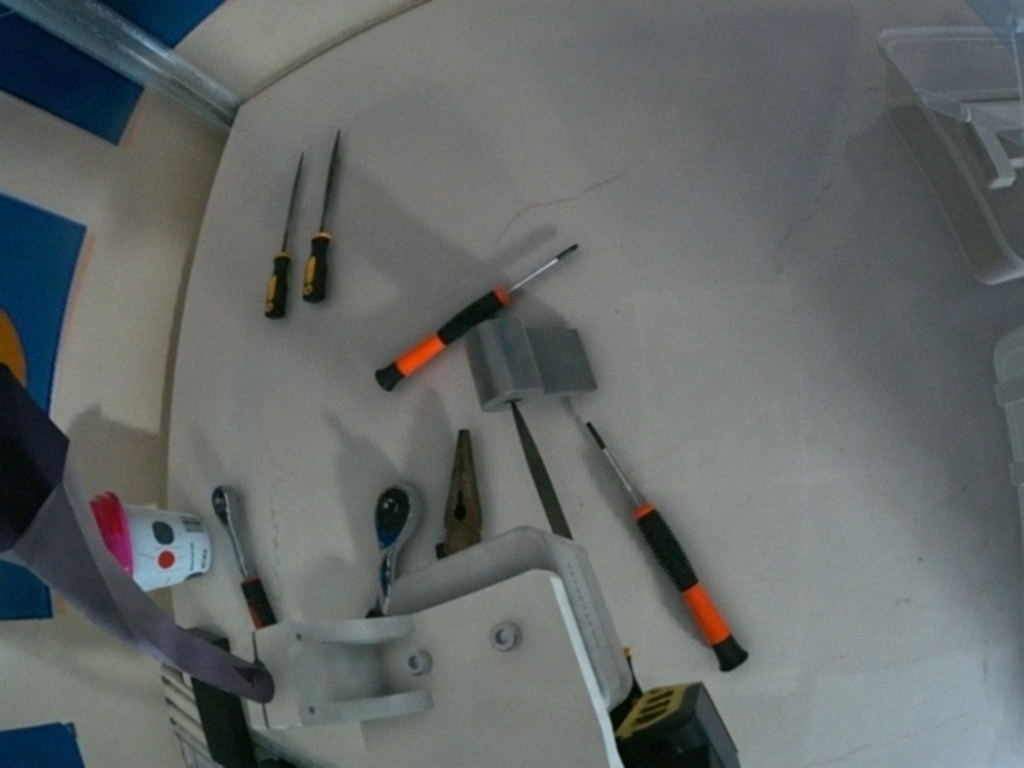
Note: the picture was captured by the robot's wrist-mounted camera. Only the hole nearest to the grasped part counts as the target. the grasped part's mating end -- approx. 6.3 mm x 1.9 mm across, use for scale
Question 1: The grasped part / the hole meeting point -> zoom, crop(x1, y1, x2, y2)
crop(470, 380, 570, 480)
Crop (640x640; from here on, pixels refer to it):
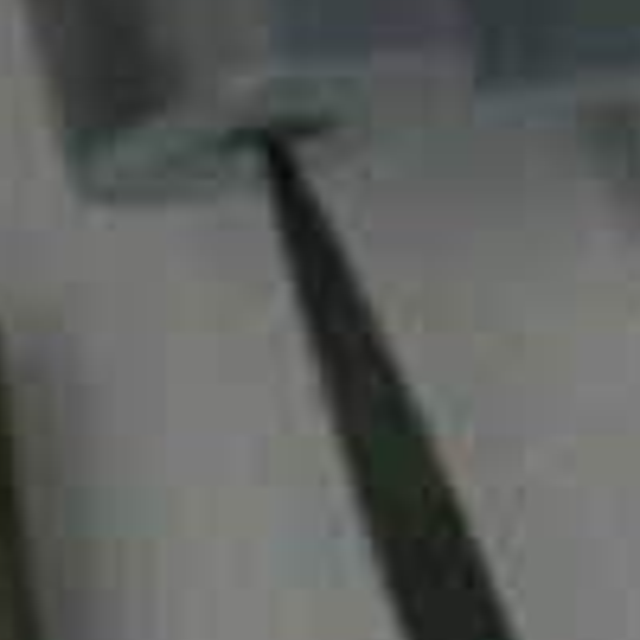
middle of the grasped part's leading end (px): (273, 146)
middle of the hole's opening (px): (275, 134)
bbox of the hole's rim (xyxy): [205, 115, 344, 153]
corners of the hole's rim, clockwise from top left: (205, 153), (236, 128), (344, 115), (312, 140)
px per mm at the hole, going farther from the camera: 3.5
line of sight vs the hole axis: 75°
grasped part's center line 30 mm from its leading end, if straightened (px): (394, 557)
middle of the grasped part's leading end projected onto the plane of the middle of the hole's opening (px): (264, 116)

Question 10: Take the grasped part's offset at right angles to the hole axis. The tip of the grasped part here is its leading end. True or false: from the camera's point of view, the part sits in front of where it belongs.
True

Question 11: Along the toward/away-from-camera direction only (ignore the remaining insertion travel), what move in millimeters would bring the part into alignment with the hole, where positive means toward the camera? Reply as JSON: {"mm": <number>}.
{"mm": -5.6}

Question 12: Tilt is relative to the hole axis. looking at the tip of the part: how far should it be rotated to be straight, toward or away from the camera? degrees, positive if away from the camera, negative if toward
-9°

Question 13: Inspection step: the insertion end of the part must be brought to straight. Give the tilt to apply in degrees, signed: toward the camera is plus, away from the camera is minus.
9°

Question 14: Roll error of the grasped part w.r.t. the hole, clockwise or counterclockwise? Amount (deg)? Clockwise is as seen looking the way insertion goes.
Hard to tell from this view: somewhere between 21° clockwise and 13° counterclockwise. I'd look again from closer, or from another side.

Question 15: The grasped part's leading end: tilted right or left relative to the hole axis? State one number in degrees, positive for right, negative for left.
-4
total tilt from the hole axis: 10°
